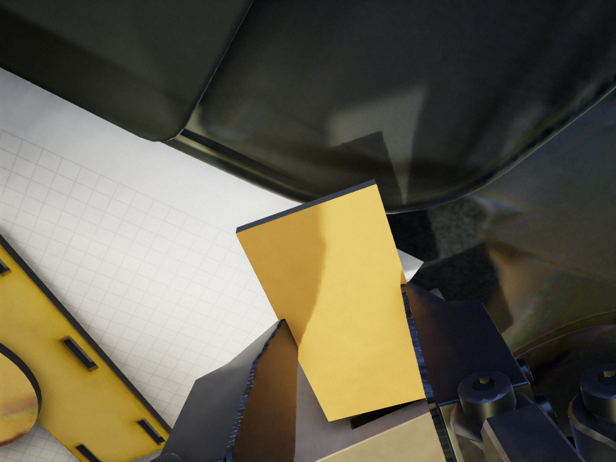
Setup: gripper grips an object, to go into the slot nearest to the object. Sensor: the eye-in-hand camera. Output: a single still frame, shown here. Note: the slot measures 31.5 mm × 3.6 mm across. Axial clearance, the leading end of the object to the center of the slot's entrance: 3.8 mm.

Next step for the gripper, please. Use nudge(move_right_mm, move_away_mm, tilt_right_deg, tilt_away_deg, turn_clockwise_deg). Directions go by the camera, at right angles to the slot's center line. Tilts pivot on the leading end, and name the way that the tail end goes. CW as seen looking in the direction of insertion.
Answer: nudge(4.9, 1.3, -7, -3, -4)

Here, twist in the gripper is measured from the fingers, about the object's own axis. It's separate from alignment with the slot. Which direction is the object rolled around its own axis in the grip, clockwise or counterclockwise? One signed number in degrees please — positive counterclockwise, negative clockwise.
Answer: +2
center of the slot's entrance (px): (403, 401)
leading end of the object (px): (384, 405)
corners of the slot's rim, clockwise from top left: (349, 419), (454, 373), (459, 382), (351, 429)
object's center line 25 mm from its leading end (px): (356, 333)
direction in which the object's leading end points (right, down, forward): [0.33, 0.84, 0.43]
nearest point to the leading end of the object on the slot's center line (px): (398, 393)
